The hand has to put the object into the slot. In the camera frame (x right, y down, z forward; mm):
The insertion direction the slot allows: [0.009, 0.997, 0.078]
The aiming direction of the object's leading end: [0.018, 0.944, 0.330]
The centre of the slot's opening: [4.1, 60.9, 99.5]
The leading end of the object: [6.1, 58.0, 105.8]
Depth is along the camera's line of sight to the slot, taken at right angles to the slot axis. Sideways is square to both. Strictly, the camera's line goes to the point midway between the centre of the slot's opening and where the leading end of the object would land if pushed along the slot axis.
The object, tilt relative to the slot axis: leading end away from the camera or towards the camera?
Away

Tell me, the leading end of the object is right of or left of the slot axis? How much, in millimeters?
1.7 mm right

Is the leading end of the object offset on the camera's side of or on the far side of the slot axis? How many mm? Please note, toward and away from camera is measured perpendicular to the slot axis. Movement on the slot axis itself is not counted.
6.6 mm to the far side
